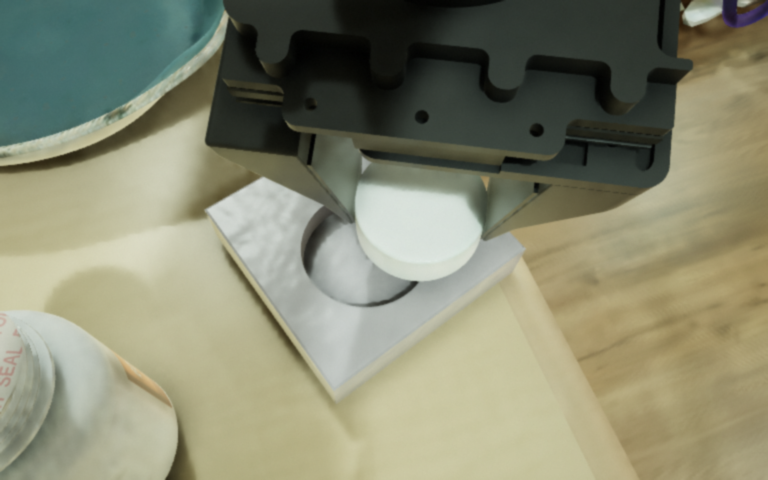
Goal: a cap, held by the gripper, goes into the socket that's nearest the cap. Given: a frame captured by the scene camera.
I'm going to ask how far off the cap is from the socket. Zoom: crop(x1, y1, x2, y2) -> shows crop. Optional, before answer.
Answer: crop(230, 20, 580, 370)
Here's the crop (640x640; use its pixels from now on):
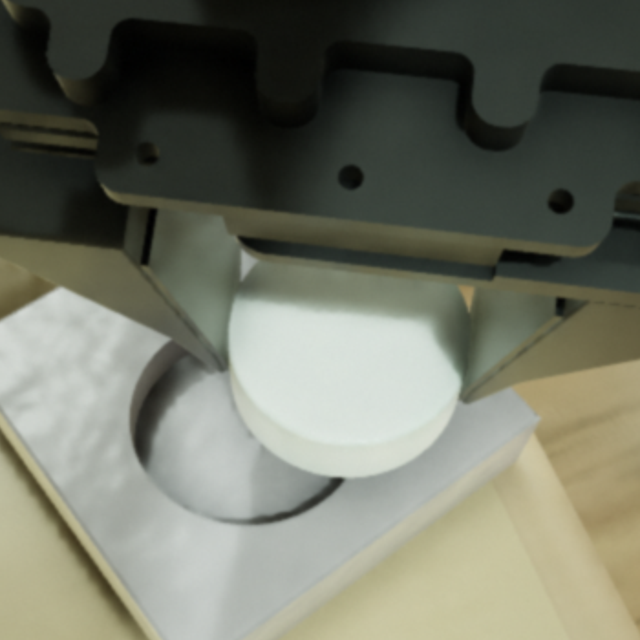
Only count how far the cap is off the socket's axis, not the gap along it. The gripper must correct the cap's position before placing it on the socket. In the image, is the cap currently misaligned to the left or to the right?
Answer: To the right
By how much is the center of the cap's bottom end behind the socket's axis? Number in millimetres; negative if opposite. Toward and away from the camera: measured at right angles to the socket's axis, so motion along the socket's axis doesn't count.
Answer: 7.5
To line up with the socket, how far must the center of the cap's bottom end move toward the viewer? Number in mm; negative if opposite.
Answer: 7.5
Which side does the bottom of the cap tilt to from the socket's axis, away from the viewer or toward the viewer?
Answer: away
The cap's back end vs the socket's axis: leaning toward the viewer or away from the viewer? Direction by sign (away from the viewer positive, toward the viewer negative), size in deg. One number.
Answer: -5
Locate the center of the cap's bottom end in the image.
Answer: x=345, y=369
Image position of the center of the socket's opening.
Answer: x=248, y=414
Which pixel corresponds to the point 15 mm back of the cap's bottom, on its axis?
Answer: x=349, y=334
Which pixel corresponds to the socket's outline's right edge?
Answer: x=365, y=425
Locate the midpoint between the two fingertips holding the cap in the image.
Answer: x=342, y=354
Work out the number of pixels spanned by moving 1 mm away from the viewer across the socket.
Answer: 4.5
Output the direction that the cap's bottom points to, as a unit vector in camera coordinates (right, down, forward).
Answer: [0.01, 0.39, 0.92]
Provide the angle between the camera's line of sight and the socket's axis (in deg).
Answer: 27 degrees
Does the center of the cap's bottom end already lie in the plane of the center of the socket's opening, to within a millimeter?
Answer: no
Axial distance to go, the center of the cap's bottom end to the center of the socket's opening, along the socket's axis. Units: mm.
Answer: 8.3 mm
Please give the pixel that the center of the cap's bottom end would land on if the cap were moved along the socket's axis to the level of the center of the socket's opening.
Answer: x=341, y=389
